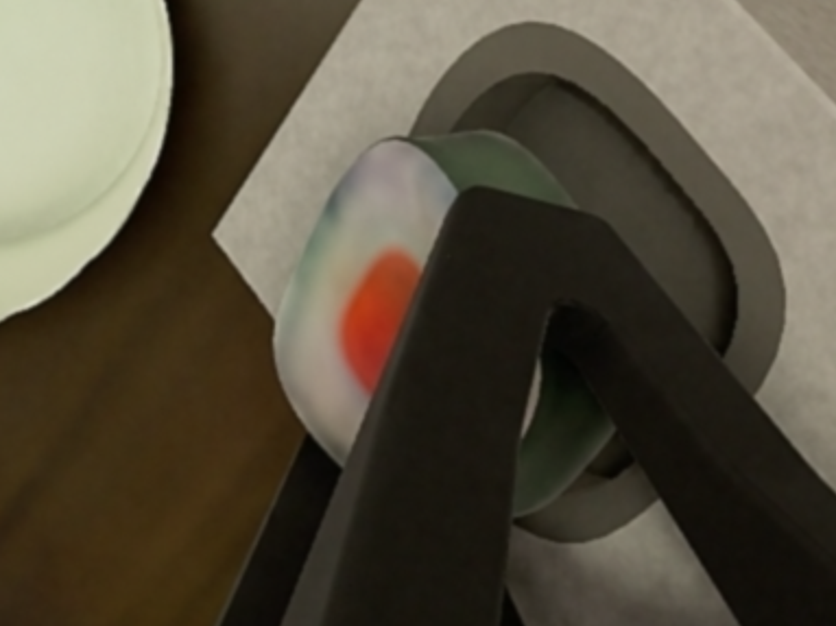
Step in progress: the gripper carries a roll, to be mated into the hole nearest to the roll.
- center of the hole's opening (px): [548, 288]
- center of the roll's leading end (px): [505, 325]
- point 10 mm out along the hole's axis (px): [484, 299]
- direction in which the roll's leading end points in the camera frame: [0.75, -0.12, 0.65]
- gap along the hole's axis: 4 mm
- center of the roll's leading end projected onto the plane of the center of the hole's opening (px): [529, 321]
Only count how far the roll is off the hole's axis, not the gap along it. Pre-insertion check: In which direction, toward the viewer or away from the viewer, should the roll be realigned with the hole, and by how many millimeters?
Toward the viewer, 3 mm
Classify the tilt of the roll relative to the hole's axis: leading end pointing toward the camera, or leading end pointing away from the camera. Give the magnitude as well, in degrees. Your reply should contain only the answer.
9° toward
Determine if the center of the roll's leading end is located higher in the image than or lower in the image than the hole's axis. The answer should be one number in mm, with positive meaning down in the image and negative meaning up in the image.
3
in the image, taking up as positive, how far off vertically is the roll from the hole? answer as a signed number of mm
-3 mm
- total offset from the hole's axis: 4 mm
